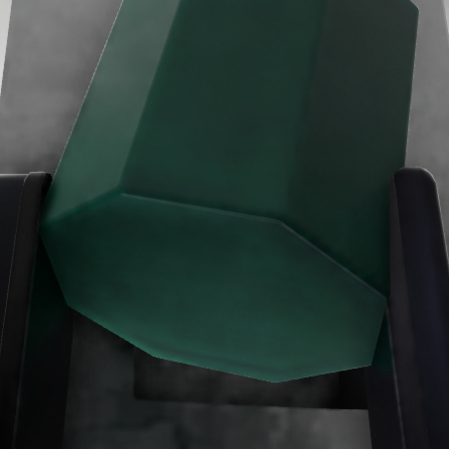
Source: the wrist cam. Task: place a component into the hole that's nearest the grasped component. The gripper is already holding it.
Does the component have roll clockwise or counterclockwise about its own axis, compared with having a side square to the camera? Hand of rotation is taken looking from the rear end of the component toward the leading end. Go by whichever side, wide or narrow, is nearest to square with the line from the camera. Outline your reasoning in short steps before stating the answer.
Across its leading end, its midline runs from (181, 217) to (313, 241)
Square to the camera, that would run from (179, 231) to (314, 227)
So it's rolled about 13° clockwise
So: clockwise

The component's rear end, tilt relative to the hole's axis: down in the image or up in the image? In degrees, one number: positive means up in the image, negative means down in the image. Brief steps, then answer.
Leading end at (246, 229)
30 mm back along its center line: (241, 90)
If it were straight, that would be at (319, 139)
The difference has a component of 48.4 px up in the image
At about 8.31 px/mm, that's 48.4 / 8.31 = 5.8 mm
Its rear end leans asin(5.8 / 30) = 11° that way, so its leading end points down in the image
So: 11

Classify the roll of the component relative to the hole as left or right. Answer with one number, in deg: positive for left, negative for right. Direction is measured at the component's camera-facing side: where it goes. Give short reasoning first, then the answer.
Across its leading end, its midline runs from (181, 217) to (313, 241)
Matched to the hole, that would run from (179, 232) to (314, 226)
So it's rolled about 14° left
So: 14

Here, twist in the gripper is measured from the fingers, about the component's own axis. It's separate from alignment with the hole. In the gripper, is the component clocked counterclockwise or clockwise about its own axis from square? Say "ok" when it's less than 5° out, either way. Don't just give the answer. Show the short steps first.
Across its leading end, its midline runs from (181, 217) to (313, 241)
Square in the fingers, that would run from (179, 231) to (314, 228)
So it's rolled about 13° clockwise
So: clockwise

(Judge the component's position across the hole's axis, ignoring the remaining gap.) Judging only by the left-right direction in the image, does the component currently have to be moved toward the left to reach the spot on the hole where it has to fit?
No

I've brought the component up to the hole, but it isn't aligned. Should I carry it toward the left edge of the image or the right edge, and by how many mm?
The right edge, 6.0 mm

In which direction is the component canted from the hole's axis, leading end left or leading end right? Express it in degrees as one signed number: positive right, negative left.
15
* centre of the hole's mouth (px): (263, 259)
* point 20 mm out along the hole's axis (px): (305, 214)
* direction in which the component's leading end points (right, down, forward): [0.06, 0.64, 0.76]
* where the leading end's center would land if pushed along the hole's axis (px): (224, 257)
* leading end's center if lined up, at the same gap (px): (289, 232)
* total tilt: 19°
